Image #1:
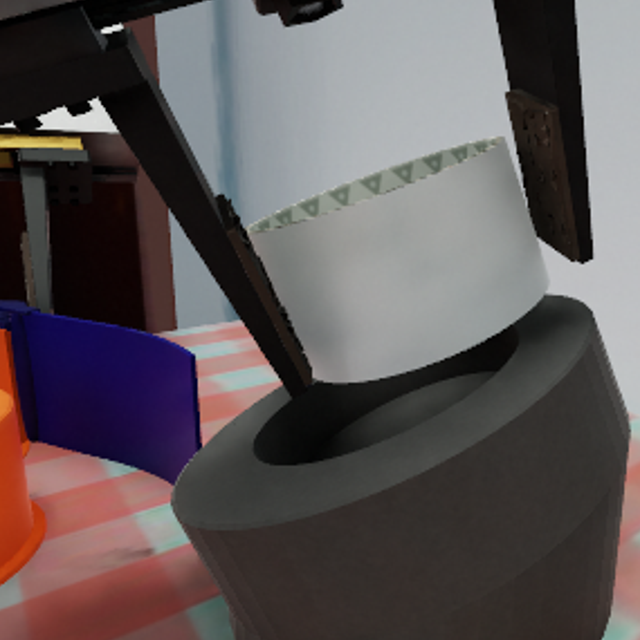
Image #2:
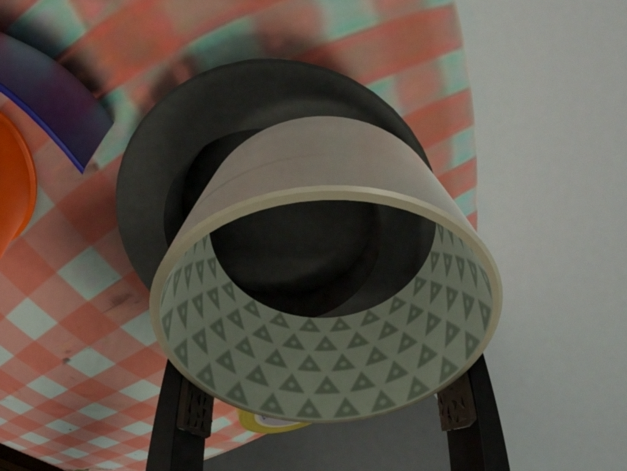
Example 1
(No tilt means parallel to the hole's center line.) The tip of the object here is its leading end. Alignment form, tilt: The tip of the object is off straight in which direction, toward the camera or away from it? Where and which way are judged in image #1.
The tip is off straight by 4° away from the camera.

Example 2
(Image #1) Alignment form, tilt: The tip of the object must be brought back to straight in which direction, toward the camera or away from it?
The tip must be brought back 4° toward the camera.

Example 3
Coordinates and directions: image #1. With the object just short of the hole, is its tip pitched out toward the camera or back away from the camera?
Back away from the camera

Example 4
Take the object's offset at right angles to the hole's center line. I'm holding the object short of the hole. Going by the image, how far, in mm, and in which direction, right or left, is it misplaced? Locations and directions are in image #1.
19 mm, right

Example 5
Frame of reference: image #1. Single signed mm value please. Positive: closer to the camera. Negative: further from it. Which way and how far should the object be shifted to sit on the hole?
10
